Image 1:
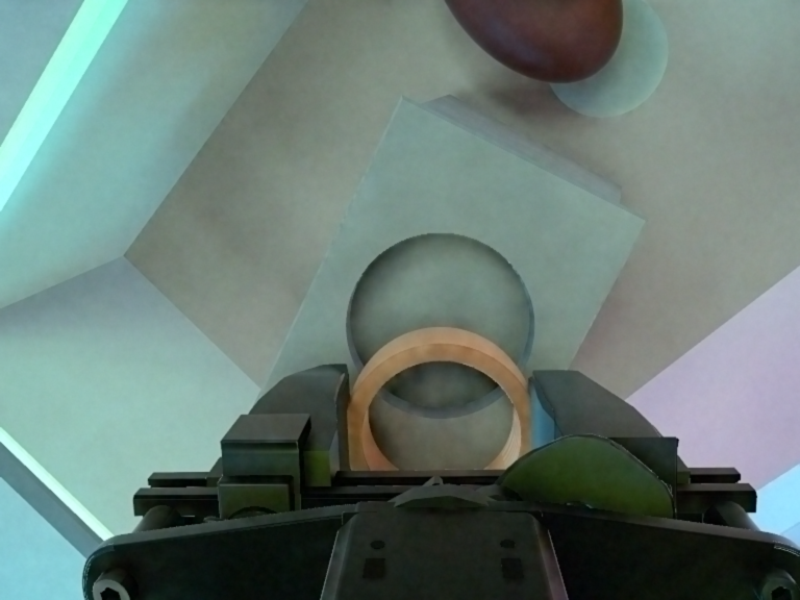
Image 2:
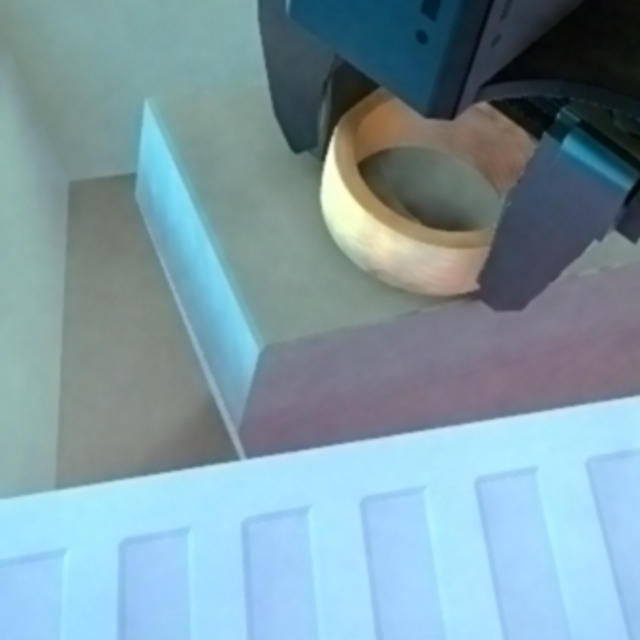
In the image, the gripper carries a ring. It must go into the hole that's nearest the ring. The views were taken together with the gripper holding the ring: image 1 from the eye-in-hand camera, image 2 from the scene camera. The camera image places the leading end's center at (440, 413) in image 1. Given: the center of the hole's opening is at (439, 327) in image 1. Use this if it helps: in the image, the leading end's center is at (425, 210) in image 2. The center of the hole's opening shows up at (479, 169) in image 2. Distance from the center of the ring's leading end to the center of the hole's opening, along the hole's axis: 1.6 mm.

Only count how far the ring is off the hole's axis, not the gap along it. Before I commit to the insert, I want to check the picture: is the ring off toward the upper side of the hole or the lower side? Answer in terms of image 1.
It's off toward the lower side in the picture.

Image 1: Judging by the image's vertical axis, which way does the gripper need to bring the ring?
Up

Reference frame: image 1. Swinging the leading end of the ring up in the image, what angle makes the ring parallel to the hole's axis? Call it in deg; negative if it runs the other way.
-3

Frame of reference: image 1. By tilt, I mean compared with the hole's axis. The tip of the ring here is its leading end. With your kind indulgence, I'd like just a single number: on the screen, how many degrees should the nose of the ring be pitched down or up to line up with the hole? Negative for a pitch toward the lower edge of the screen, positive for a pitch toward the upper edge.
-3°
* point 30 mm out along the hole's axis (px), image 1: (441, 355)
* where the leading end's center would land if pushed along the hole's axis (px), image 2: (423, 215)
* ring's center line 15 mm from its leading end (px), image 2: (442, 160)
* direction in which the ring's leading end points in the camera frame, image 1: [0.04, -0.19, 0.98]
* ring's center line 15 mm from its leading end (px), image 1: (441, 438)
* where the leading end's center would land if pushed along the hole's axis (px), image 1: (440, 411)

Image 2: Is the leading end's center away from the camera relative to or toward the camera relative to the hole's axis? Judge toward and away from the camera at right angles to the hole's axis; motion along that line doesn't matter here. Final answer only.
toward

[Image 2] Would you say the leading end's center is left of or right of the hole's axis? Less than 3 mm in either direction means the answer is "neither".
left
